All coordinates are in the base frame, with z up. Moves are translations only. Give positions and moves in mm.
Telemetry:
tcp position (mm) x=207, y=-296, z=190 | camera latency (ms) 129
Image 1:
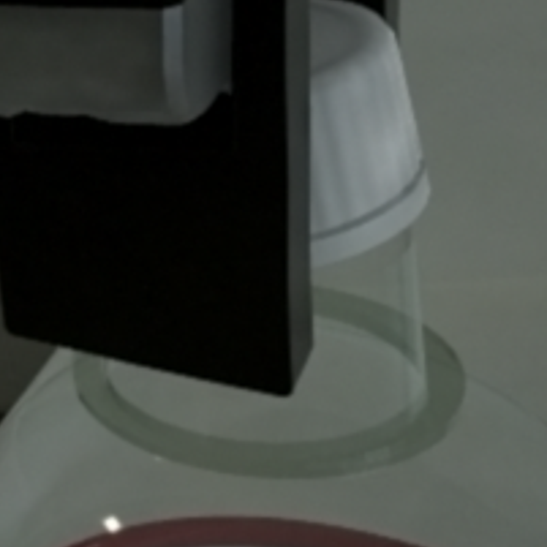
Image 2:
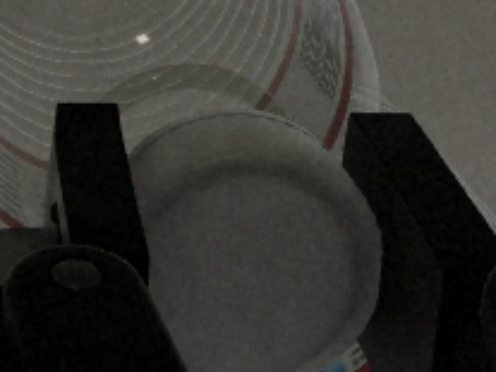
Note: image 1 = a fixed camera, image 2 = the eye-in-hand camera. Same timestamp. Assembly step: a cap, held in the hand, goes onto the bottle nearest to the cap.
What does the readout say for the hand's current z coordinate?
190
